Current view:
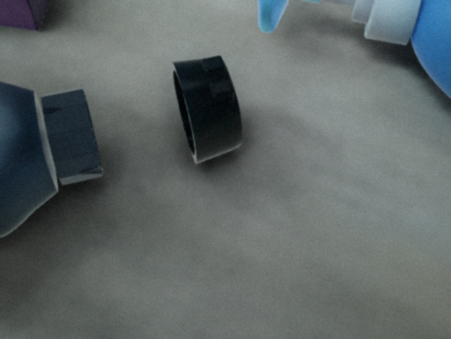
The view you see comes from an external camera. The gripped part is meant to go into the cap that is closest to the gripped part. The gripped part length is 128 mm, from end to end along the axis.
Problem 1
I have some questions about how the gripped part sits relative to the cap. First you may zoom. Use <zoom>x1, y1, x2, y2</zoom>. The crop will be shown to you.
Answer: <zoom>0, 0, 270, 270</zoom>
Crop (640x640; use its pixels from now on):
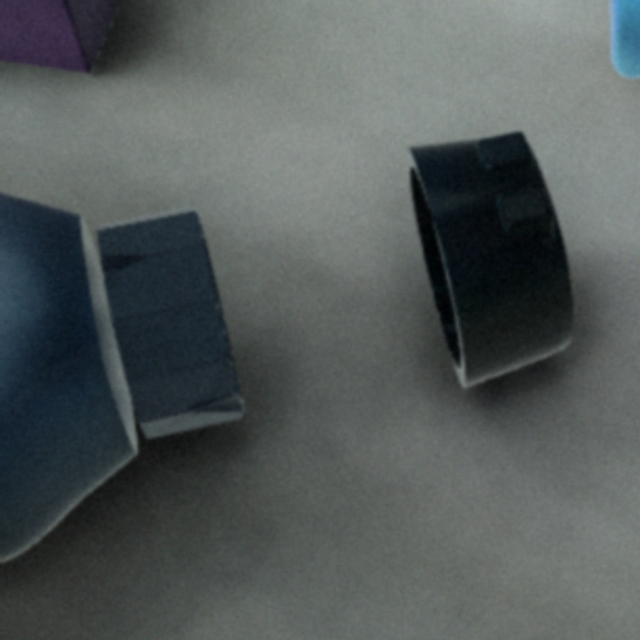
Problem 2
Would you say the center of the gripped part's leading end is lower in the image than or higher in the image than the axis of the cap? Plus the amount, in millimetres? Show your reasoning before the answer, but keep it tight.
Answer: Leading end at [222, 311], cap at [435, 268]
Gap along the axis ≈ 35.8 mm
Pushed straight in, it lands at [434, 261]
Its miss has a component of 6.3 px toward the top of the picture
Scale that way ≈ 6.03 px/mm
Offset = 6.3 / 6.03 = 1.0 mm
=> higher, 1.0 mm
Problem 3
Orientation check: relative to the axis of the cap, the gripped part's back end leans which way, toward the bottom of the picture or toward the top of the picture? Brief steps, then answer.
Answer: Leading end at [222, 311]
30 mm back along its center line: [34, 349]
If it were straight, that would be at [37, 354]
The difference has a component of 5.9 px toward the top of the picture
At about 6.29 px/mm, that's 5.9 / 6.29 = 0.9 mm
Its back end leans asin(0.9 / 30) = 2° that way, so its leading end points toward the bottom of the picture
=> up
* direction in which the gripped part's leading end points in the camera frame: [0.96, -0.21, 0.18]
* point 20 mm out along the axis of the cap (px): [318, 295]
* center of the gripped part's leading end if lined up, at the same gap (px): [224, 317]
